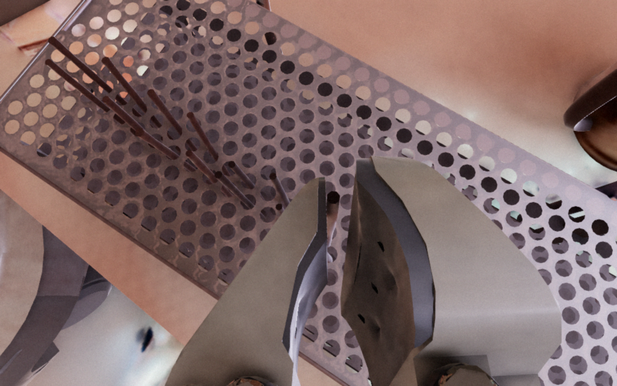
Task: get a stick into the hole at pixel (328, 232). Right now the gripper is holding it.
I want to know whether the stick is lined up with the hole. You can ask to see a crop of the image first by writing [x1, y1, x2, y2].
[290, 200, 390, 300]
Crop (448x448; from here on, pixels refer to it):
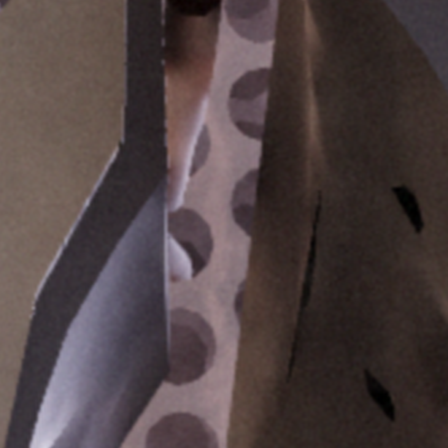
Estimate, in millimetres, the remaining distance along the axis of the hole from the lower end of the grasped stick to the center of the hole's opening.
Unclear from nearly end-on: roughly 0 to 17 mm. A look from the side would help.
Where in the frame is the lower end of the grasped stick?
(168, 197)
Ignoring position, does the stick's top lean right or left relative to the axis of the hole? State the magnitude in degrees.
0°
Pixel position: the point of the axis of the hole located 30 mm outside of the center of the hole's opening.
(176, 100)
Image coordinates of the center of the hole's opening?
(173, 143)
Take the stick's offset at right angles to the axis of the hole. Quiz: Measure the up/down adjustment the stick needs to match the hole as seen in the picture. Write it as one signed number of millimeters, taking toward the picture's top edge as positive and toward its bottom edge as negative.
+6 mm
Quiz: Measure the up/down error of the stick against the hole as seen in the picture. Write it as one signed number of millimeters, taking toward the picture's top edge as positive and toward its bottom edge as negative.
-6 mm
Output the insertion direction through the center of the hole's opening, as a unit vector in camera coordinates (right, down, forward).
[0.04, 0.23, 0.97]
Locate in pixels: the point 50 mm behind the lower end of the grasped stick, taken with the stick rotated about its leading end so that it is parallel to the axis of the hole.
(171, 130)
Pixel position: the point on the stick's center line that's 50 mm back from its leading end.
(174, 147)
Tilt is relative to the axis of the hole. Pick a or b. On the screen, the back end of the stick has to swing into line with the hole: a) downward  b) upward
b
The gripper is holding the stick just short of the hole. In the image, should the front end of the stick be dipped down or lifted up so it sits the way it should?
down
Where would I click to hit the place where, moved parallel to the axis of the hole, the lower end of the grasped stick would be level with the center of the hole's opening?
(167, 201)
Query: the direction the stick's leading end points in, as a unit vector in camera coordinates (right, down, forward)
[0.03, 0.20, 0.98]
